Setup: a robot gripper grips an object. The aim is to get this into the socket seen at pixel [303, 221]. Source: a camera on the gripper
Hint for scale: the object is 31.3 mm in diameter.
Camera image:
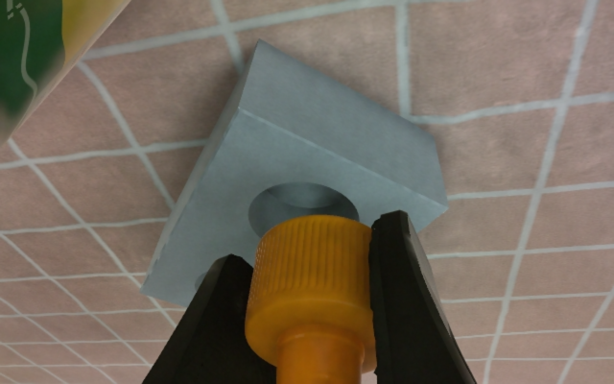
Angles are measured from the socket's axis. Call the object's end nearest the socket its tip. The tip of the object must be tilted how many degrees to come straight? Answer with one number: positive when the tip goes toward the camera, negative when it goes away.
+4°

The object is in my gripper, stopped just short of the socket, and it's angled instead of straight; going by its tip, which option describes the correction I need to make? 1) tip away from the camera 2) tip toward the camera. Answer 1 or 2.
2

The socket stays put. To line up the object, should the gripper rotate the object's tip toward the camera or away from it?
Rotate the tip 4° toward the camera.

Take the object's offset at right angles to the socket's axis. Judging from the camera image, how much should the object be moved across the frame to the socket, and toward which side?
6.1 mm toward the left

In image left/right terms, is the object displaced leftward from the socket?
No

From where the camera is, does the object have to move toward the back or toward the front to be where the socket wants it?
back

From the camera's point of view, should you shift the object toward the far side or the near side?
The far side
